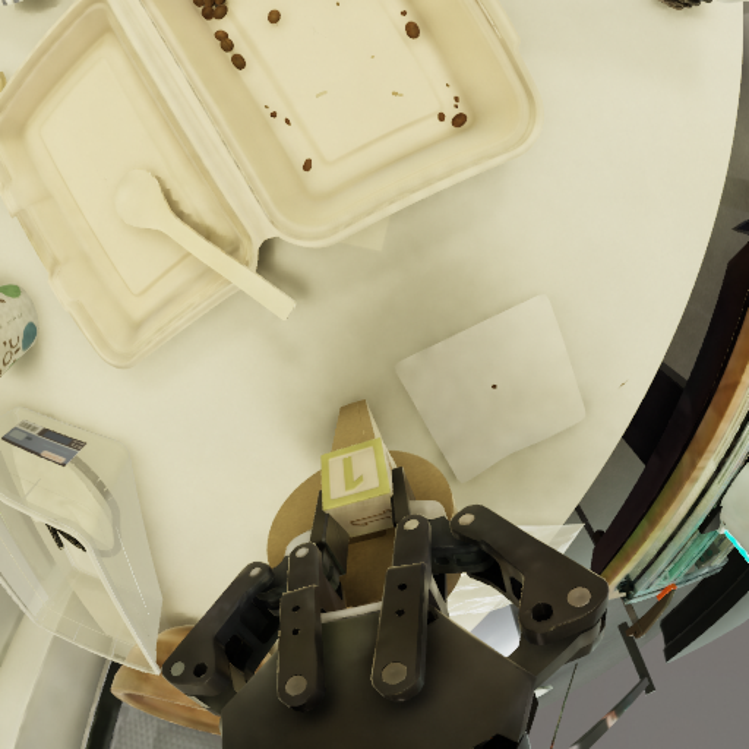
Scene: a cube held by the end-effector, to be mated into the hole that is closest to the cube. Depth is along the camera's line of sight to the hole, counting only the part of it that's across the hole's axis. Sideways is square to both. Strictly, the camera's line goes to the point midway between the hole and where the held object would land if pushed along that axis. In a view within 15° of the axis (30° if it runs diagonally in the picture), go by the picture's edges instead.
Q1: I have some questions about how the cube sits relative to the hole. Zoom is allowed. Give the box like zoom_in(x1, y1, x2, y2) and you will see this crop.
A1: zoom_in(290, 410, 480, 600)
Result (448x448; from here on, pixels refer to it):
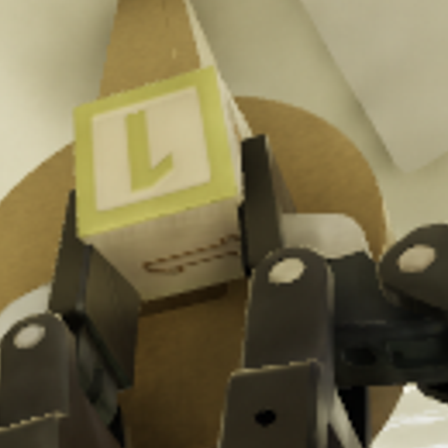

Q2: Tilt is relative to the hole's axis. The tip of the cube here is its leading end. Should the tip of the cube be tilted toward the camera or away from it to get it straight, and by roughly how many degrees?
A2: Toward the camera, 10.6°

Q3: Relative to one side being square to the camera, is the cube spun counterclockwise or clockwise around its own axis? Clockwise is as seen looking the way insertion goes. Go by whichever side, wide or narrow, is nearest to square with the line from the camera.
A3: Clockwise

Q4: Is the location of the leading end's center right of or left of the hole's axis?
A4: Right

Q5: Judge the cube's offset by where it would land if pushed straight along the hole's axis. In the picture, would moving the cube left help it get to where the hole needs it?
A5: Yes

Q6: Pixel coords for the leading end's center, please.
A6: (203,223)

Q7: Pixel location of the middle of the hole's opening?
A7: (150,254)

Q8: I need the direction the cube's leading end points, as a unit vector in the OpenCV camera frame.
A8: [0.31, 0.72, 0.62]

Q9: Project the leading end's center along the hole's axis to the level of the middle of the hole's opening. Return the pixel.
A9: (209,234)

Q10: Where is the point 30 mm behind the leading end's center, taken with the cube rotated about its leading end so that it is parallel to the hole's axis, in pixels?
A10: (149,121)

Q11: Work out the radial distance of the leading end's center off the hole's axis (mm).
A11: 13 mm
